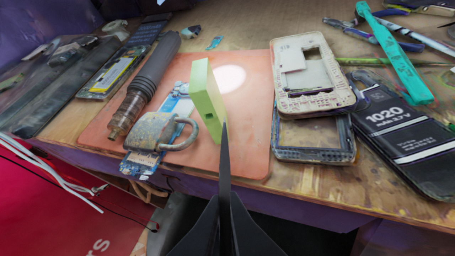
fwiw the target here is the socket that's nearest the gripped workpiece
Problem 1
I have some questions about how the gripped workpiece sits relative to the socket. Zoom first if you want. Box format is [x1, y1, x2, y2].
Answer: [170, 70, 270, 170]
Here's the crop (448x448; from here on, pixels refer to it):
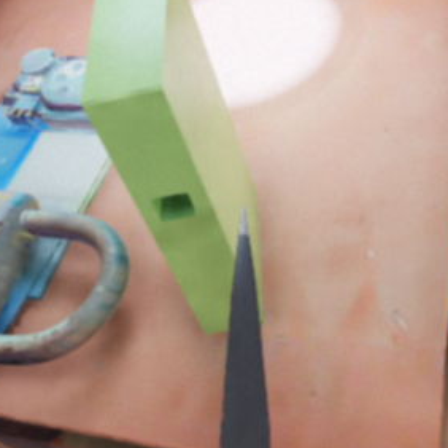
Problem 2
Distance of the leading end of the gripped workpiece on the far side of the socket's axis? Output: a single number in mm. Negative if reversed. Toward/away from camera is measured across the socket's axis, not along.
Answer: -2.2
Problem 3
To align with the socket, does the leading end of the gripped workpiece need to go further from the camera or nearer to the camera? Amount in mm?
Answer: 2.2 mm further
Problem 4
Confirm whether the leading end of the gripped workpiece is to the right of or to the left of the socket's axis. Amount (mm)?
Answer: 12.7 mm right
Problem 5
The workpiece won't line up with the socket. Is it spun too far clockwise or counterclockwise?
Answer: It's spun 21° too far clockwise.
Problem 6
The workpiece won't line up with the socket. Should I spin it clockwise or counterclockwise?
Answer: Spin it 21° counterclockwise.
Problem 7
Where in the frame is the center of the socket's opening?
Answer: (174, 207)
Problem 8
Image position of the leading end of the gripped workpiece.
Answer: (242, 209)
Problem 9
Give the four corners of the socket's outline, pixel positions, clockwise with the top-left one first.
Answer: (149, 199), (187, 192), (197, 215), (161, 222)
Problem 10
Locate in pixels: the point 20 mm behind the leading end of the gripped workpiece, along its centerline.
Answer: (243, 301)
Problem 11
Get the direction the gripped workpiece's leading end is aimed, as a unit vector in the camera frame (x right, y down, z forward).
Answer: [-0.01, -0.81, 0.59]
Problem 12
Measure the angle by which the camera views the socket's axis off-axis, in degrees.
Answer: 49
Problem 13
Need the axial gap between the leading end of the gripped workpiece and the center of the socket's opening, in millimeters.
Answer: 2.5
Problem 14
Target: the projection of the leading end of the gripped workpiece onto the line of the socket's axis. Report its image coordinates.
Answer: (173, 217)
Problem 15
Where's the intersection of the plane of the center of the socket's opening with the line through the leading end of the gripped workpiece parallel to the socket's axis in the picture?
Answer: (242, 199)
